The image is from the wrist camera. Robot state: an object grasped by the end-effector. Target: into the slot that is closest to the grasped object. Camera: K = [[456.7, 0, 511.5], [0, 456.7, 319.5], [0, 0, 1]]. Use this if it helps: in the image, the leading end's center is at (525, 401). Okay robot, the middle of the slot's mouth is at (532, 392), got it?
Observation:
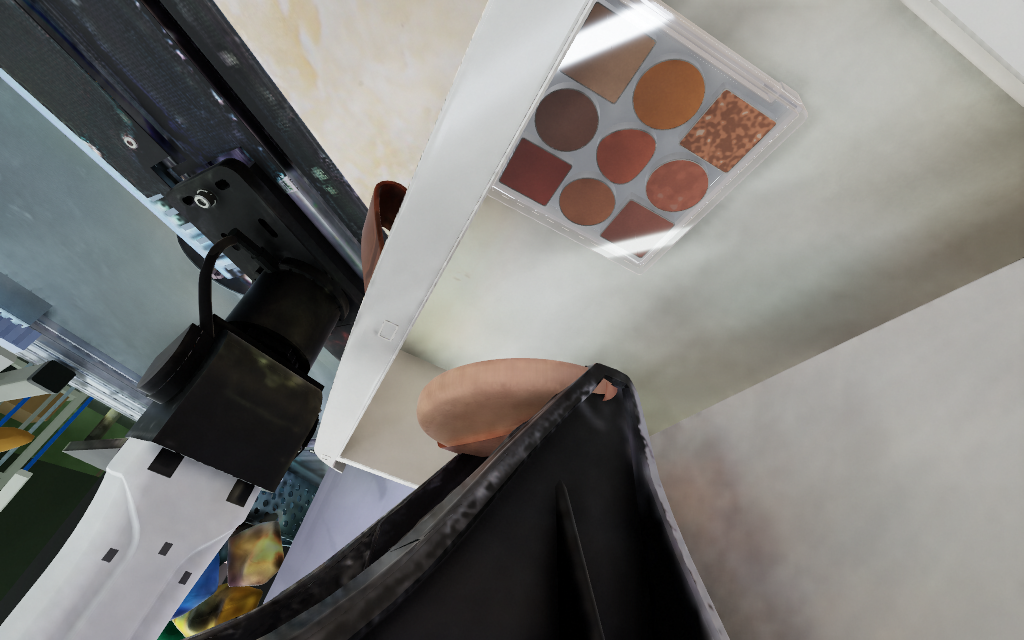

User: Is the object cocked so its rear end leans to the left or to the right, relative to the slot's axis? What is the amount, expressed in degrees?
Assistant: Right, 10°

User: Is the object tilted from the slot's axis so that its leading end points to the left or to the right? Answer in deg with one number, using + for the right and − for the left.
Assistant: -10

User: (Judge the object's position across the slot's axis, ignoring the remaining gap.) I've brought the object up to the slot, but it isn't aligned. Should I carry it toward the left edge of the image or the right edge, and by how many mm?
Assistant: The right edge, 1.5 mm

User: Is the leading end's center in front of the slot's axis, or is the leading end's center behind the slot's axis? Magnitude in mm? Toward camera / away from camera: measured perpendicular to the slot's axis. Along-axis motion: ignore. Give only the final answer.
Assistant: In front, 11.7 mm

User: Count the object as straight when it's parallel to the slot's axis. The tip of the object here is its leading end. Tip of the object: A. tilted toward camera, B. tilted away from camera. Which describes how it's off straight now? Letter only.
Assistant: A

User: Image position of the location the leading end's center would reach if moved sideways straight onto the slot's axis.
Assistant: (526, 422)

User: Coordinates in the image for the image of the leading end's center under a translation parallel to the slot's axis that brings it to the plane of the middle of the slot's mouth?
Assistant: (531, 371)

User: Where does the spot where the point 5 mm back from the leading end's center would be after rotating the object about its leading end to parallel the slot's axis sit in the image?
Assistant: (521, 417)

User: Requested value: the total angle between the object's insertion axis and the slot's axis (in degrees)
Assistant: 13°
